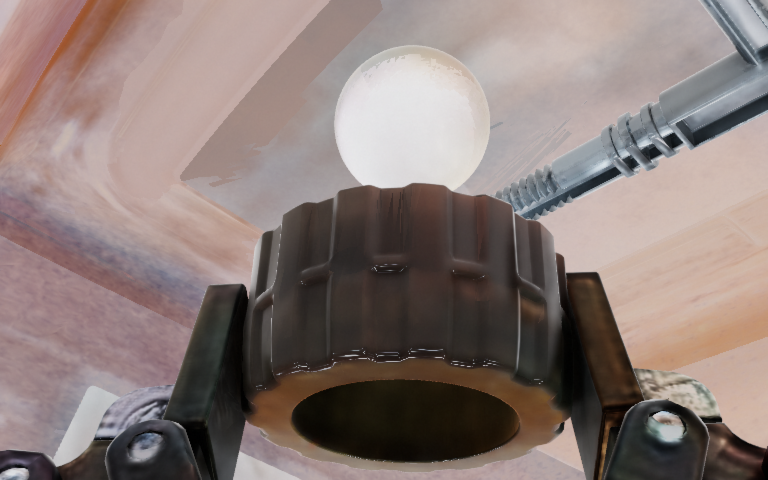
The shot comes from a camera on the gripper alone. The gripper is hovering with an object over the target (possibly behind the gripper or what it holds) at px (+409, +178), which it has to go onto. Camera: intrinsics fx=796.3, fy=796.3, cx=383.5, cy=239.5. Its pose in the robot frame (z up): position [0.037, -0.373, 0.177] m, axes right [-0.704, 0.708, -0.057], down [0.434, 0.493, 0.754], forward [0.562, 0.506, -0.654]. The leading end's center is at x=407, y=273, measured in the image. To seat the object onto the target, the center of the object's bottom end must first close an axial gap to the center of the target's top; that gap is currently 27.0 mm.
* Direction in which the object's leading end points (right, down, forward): [0.03, -0.83, 0.55]
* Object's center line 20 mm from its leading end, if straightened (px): x=403, y=358
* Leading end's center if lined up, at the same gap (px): x=404, y=274
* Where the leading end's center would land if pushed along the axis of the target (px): x=412, y=177

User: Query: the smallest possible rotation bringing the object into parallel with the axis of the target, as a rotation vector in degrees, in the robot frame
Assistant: [6, -4, 0]

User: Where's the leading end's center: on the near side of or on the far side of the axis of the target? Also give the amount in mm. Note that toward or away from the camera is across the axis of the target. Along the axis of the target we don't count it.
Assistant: 0.3 mm to the near side

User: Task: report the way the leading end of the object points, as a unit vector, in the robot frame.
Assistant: [-0.07, -0.11, -0.99]

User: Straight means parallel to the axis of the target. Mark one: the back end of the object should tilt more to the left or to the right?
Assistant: left

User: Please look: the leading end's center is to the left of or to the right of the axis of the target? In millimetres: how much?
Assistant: 0.6 mm right

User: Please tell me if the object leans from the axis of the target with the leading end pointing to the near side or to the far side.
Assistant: Near side

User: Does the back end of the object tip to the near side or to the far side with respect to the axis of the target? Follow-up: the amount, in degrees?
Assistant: 7 degrees to the far side

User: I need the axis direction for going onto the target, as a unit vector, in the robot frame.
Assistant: [0.00, 0.00, -1.00]
